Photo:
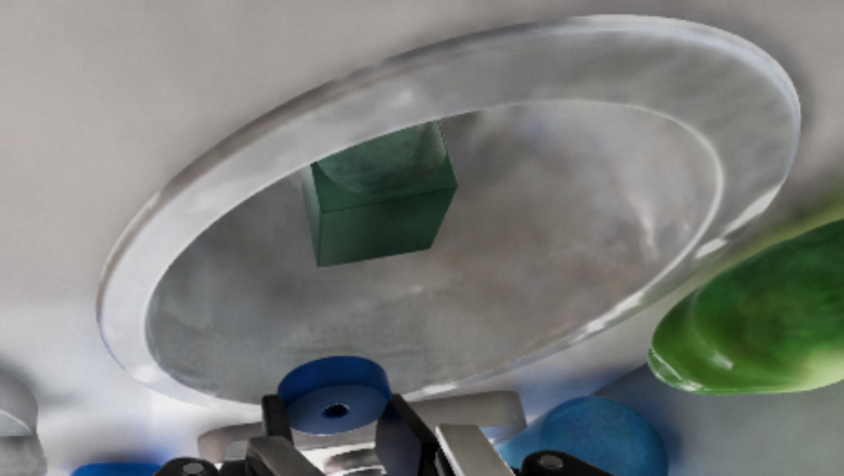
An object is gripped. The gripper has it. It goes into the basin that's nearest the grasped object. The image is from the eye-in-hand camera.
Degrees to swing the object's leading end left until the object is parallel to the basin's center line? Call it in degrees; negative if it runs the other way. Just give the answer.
-1

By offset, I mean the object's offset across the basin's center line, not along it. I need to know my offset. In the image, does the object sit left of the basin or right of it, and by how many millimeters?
Left of it, 23 mm

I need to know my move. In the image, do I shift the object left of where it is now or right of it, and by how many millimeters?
Right of it, 23 mm

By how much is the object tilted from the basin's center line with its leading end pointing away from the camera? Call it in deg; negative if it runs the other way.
12

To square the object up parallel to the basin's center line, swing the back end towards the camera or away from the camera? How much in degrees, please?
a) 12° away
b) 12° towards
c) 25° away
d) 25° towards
a

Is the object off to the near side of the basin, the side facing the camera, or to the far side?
far

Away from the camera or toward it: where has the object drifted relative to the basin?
Away from it
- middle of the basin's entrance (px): (397, 322)
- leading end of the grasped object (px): (330, 384)
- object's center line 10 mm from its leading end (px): (335, 411)
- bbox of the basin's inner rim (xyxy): [146, 105, 720, 405]
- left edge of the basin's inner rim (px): (170, 375)
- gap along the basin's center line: 8 mm
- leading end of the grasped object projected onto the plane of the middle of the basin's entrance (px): (326, 362)
